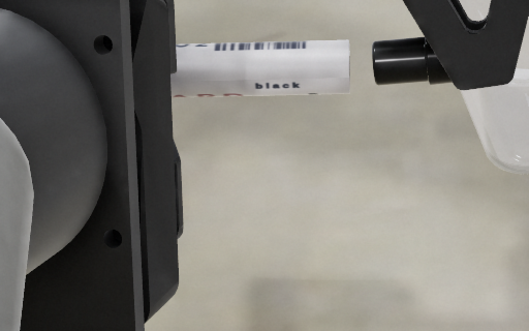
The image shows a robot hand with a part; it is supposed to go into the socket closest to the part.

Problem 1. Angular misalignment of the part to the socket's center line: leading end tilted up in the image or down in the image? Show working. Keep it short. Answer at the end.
Leading end at (374, 63)
10 mm back along its center line: (412, 60)
If it were straight, that would be at (412, 62)
The difference has a component of 2.3 px up in the image
At about 3.8 px/mm, that's 2.3 / 3.8 = 0.6 mm
Its rear end leans asin(0.6 / 10) = 3° that way, so its leading end points down in the image
So: down
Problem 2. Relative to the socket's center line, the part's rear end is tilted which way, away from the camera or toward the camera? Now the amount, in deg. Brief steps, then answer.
If it were straight, the part would be seen about 90° from end-on
It's seen about 85° from end-on
Its rear end leans 90 - 85 = 5° toward the camera, so its leading end points away from the camera
So: toward, 5 degrees
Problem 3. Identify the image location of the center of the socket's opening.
(349, 66)
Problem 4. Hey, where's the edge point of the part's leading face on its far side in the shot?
(376, 63)
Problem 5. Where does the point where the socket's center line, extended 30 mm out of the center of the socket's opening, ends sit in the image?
(464, 64)
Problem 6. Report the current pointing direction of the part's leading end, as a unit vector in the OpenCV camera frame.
[-0.98, 0.07, 0.16]
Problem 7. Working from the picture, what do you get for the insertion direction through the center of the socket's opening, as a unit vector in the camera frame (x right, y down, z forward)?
[-1.00, 0.02, 0.06]
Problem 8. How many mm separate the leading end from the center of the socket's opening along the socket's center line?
6.5 mm
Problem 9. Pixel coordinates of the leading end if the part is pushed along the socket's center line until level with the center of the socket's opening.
(349, 64)
